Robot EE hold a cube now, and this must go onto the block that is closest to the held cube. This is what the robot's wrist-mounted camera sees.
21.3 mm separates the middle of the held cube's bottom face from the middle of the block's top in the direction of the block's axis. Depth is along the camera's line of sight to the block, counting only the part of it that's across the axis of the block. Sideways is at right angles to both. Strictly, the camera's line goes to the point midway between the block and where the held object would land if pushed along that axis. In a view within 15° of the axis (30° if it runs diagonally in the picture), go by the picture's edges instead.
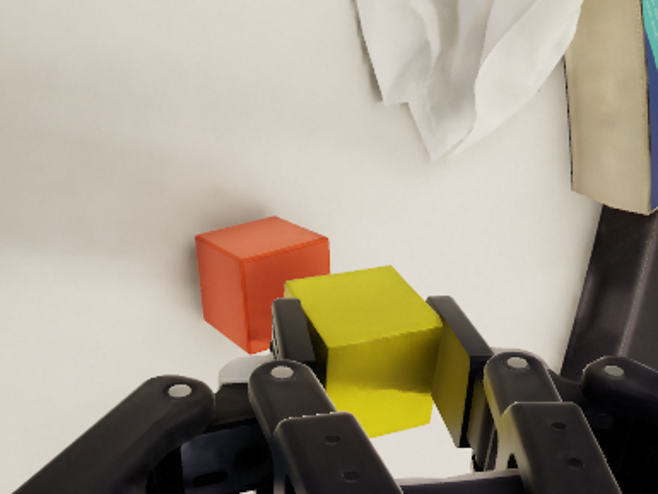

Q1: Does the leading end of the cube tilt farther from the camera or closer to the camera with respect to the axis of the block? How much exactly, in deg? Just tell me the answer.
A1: 6 degrees farther
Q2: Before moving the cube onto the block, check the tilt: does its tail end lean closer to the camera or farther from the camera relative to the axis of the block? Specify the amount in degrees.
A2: 6 degrees closer
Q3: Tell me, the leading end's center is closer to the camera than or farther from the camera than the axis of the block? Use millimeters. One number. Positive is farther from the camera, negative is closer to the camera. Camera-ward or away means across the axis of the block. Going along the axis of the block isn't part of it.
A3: 0
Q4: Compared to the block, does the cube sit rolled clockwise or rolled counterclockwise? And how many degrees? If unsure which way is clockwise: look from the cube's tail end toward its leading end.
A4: 0 degrees
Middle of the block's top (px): [291, 296]
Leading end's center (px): [336, 322]
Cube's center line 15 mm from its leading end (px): [358, 354]
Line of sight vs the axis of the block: 39 degrees
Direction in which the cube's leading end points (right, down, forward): [-0.29, -0.43, 0.86]
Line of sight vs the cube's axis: 40 degrees
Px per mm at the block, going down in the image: 3.5
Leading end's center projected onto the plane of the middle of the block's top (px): [291, 297]
